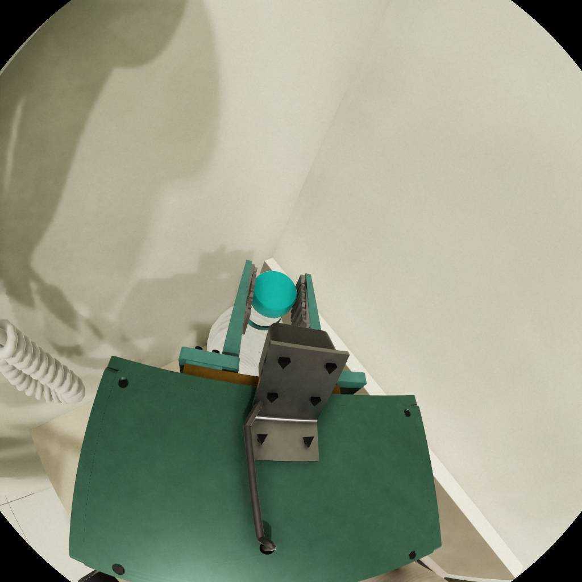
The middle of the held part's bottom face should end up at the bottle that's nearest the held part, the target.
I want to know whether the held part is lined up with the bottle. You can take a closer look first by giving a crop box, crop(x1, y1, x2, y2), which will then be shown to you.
crop(210, 250, 310, 350)
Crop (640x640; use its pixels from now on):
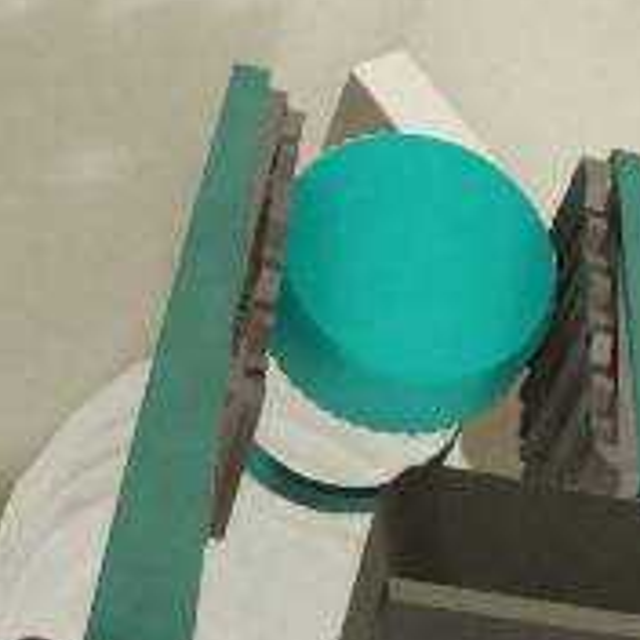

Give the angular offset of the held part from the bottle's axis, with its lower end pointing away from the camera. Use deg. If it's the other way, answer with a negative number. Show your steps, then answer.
Lower end at [394, 303]
10 mm back along its center line: [416, 259]
If it were straight, that would be at [419, 249]
The difference has a component of 10.0 px closer to the camera
At about 7.19 px/mm, that's 10.0 / 7.19 = 1.4 mm
Its back end leans asin(1.4 / 10) = 8° that way, so its lower end points farther from the camera
Answer: 8

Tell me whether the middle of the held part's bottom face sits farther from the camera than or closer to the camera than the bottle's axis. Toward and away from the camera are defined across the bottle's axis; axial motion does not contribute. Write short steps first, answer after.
Lower end at [394, 303], bottle at [366, 330]
Gap along the axis ≈ 3.5 mm
Pushed straight on, it lands at [386, 320]
Its miss has a component of 17.9 px farther from the camera
Scale that way ≈ 7.07 px/mm
Offset = 17.9 / 7.07 = 2.5 mm
Answer: Farther
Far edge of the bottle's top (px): [406, 243]
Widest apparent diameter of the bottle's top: 250 px
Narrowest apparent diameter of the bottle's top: 199 px
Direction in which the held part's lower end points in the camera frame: [-0.29, 0.48, 0.83]
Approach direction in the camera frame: [-0.32, 0.58, 0.74]
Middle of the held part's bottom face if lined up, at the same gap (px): [374, 313]
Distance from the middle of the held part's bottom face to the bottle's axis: 3.0 mm
